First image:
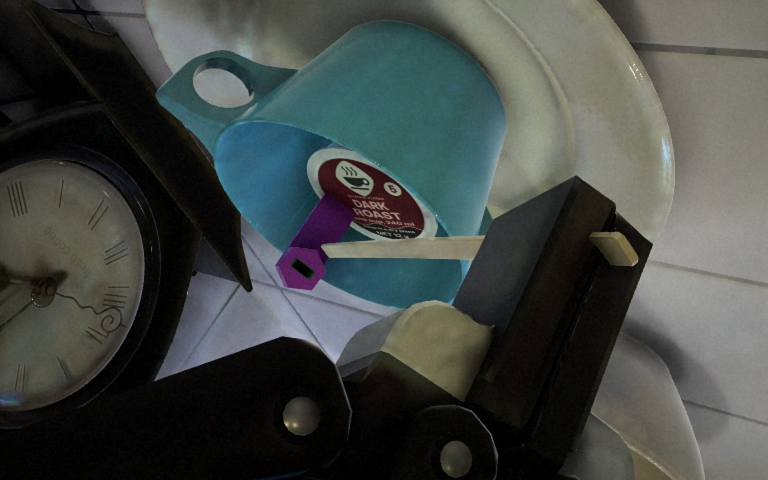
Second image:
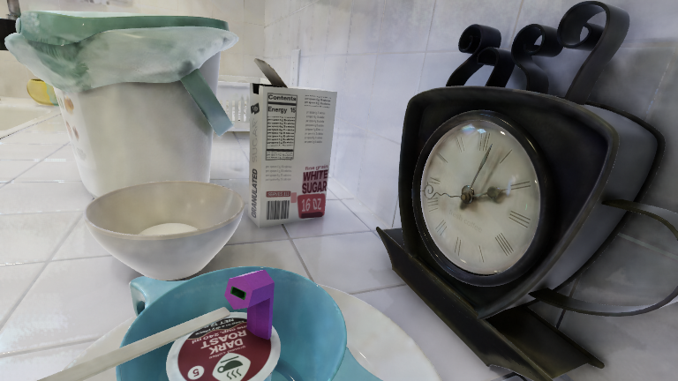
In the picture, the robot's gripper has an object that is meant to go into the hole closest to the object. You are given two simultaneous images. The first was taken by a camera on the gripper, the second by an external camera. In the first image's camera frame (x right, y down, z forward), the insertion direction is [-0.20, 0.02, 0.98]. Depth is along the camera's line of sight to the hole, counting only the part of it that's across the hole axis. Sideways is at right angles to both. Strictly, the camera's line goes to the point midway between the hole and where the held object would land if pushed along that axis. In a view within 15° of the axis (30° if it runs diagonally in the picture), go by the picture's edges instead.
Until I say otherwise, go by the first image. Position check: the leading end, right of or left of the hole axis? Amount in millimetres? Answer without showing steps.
right, 7 mm
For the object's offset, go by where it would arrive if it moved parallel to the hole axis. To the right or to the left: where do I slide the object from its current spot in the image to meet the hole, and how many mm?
To the left, 7 mm
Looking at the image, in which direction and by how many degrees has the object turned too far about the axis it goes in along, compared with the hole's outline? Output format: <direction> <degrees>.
clockwise 16
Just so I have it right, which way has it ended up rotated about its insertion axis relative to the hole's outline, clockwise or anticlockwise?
Clockwise
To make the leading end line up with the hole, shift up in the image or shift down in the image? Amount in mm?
down, 6 mm
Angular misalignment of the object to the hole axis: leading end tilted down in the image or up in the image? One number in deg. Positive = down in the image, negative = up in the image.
0
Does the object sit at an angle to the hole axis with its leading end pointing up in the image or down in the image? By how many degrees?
0°
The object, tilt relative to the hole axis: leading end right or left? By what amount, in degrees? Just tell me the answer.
left, 5°
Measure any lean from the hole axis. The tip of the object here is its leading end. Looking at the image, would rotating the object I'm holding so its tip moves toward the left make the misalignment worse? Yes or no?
Yes
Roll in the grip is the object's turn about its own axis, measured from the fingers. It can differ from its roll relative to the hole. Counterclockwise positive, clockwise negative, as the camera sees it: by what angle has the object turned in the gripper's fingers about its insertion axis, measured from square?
-19°
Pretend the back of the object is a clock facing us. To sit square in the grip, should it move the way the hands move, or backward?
It should move backward, 19°.
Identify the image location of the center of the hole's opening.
x=302, y=268
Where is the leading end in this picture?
x=326, y=250
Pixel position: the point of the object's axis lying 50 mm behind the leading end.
x=366, y=250
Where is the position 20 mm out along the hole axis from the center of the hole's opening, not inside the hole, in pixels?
x=310, y=269
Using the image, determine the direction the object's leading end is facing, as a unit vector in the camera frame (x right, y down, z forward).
[-0.28, 0.01, 0.96]
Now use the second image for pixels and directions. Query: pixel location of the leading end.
x=227, y=311
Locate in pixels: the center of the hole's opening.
x=238, y=292
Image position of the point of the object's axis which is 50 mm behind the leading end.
x=96, y=364
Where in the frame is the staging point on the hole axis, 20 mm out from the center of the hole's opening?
x=202, y=305
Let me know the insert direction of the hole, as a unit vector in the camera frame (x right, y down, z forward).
[0.36, 0.07, 0.93]
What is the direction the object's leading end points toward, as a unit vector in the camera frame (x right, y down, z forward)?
[0.43, 0.04, 0.90]
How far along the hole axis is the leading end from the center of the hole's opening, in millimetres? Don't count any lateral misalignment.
1 mm
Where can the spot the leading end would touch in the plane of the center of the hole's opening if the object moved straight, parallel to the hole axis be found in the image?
x=228, y=310
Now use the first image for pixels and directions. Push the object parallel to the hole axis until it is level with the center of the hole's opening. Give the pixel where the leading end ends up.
x=325, y=250
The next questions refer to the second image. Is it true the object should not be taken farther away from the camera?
Yes
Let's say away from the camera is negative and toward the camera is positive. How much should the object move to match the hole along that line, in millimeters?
+8 mm
